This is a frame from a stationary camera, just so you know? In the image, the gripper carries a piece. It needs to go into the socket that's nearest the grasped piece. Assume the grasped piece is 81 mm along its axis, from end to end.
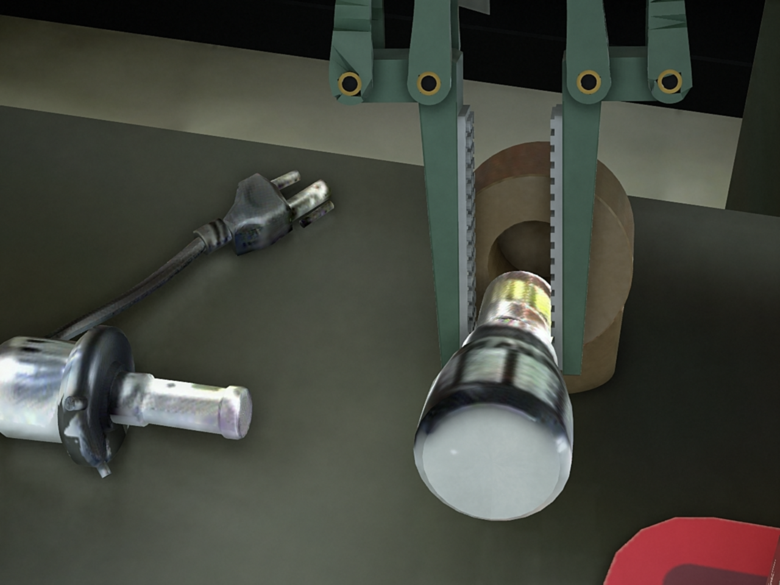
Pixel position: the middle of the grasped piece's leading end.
[520, 304]

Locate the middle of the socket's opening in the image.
[535, 267]

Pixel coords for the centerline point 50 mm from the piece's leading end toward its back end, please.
[502, 396]

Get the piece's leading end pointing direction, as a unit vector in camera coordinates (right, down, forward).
[0.15, -0.45, 0.88]

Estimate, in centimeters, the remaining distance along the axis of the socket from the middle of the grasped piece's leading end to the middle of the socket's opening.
0.97 cm

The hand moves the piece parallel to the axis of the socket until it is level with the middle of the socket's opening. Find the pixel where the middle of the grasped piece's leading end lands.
[522, 293]

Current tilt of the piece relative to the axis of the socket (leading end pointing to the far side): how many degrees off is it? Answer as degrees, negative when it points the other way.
-8

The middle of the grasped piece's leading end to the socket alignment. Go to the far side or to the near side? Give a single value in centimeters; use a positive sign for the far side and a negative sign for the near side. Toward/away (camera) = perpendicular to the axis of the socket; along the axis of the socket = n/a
-0.81

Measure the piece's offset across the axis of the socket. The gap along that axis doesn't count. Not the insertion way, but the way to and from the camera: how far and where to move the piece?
8.1 mm closer to the camera
